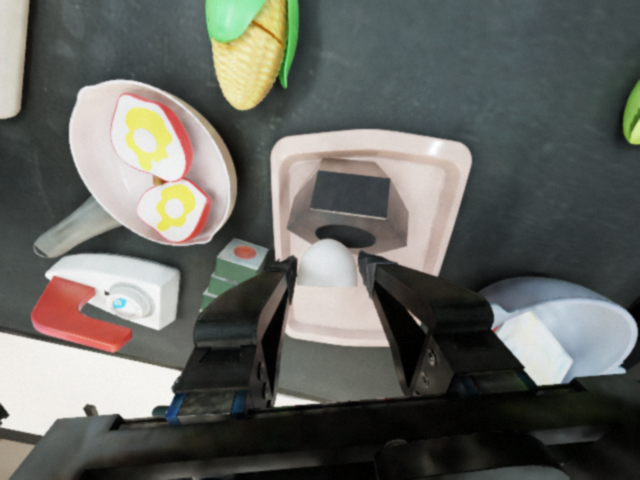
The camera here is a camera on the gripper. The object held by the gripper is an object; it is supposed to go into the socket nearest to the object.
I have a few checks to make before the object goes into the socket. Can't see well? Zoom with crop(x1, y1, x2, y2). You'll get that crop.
crop(240, 150, 400, 310)
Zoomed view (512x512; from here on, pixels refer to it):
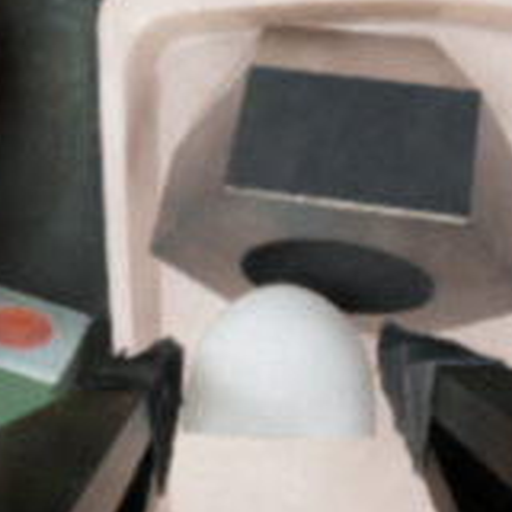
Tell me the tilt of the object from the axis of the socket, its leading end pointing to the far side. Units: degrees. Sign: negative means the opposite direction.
-9
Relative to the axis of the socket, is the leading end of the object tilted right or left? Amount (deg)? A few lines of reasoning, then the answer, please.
Leading end at (282, 285)
30 mm back along its center line: (278, 435)
If it were straight, that would be at (256, 431)
The difference has a component of 21.4 px right
At about 5.16 px/mm, that's 21.4 / 5.16 = 4.1 mm
Its rear end leans asin(4.1 / 30) = 8° that way, so its leading end points left
So: Left, 8°
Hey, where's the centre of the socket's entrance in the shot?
(334, 280)
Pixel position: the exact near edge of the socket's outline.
(345, 241)
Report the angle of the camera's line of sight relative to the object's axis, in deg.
80°
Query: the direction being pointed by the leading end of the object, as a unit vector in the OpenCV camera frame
[0.03, -0.98, 0.18]
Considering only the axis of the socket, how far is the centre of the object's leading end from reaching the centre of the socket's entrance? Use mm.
4.1 mm
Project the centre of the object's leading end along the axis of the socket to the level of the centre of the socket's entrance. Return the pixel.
(285, 266)
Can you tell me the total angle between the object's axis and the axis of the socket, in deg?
12°
